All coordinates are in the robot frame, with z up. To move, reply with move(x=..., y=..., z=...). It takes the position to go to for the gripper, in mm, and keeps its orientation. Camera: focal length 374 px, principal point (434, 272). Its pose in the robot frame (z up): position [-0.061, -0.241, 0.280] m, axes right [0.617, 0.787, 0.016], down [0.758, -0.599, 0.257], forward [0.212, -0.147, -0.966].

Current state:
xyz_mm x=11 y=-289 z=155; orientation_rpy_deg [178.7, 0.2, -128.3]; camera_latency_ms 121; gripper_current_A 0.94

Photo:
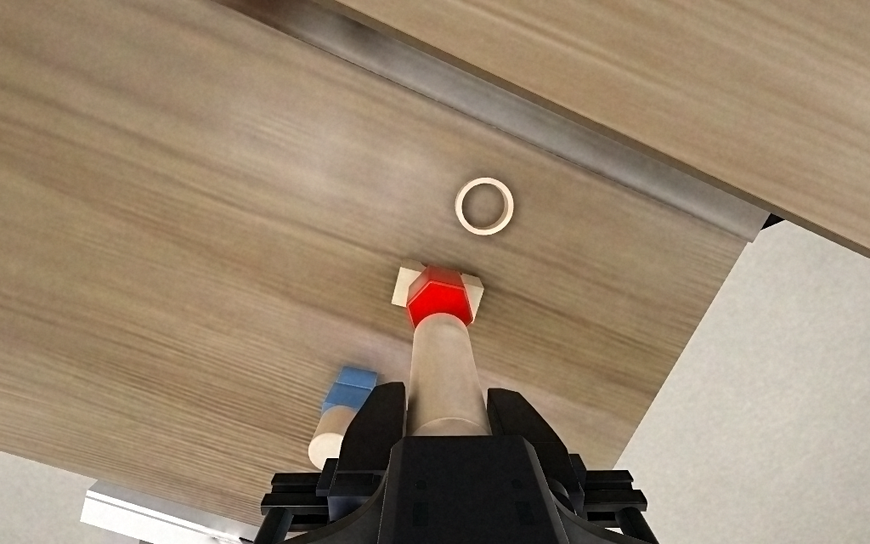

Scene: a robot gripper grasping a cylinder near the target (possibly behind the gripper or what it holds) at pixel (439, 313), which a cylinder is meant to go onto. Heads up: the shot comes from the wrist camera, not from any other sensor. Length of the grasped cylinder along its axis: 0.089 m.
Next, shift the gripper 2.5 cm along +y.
move(x=11, y=-264, z=155)
